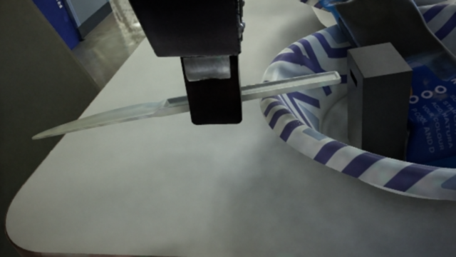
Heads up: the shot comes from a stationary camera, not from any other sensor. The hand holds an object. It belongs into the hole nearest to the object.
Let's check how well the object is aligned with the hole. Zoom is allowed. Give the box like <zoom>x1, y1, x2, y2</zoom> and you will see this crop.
<zoom>250, 20, 380, 150</zoom>
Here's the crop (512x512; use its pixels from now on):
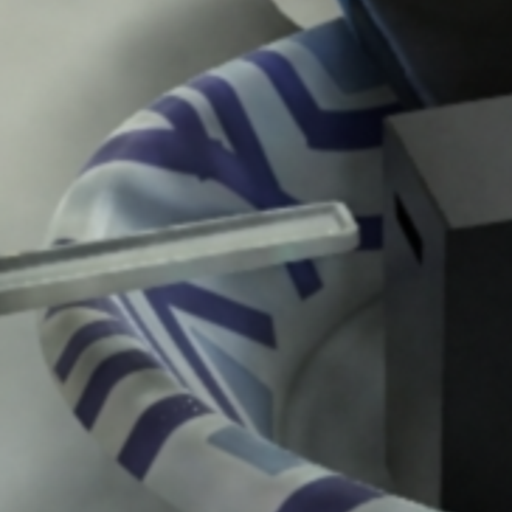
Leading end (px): [351, 224]
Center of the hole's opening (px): [408, 228]
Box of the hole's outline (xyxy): [394, 192, 422, 264]
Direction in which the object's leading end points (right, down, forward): [0.97, -0.17, -0.15]
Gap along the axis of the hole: 5.9 mm
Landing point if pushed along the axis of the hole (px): [408, 214]
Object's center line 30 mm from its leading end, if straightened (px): [72, 269]
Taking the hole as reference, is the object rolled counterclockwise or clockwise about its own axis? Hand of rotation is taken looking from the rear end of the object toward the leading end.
Counterclockwise
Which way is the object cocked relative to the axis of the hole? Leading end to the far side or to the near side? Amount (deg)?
Near side, 1 degree
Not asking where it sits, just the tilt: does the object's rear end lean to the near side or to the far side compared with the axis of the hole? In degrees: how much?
Far side, 1 degree
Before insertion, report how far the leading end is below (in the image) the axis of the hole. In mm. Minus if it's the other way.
-1.4
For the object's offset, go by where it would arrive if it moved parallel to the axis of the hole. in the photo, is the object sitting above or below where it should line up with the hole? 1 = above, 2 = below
1
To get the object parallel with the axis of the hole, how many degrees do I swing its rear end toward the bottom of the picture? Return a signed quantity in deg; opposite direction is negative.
-1
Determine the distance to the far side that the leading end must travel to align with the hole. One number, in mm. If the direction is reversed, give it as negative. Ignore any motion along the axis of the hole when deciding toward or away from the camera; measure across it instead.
0.7
